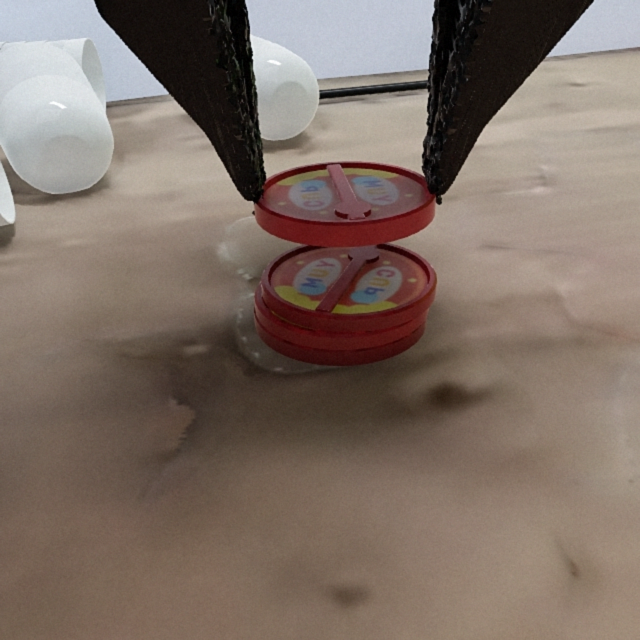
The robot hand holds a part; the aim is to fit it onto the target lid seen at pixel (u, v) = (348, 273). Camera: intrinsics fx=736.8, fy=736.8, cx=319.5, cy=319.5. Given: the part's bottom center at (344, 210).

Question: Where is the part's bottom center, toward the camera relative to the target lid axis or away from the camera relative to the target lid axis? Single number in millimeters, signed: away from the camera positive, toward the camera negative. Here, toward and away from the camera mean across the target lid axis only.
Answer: 4.8
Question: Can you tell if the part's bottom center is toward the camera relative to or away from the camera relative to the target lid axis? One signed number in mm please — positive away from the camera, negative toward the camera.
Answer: 4.8
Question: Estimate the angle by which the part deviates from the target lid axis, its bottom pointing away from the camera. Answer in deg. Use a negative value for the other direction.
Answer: -1
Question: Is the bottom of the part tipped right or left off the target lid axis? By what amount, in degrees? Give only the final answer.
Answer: right, 1°
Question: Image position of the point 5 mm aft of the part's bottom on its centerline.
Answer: (344, 193)
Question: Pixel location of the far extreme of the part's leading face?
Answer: (344, 180)
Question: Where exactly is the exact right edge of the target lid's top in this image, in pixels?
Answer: (437, 272)
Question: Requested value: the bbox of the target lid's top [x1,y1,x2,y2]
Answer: [260, 237, 437, 317]
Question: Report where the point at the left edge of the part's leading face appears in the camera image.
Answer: (255, 212)
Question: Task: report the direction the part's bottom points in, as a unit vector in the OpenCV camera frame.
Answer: [0.03, 0.87, 0.50]
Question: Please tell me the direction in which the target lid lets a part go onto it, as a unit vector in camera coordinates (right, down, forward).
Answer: [0.02, 0.86, 0.51]
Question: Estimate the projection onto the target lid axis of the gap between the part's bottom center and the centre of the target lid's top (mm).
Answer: 17.2 mm
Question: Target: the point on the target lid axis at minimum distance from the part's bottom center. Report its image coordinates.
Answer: (348, 217)
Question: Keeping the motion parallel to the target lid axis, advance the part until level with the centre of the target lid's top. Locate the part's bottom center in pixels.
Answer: (344, 266)
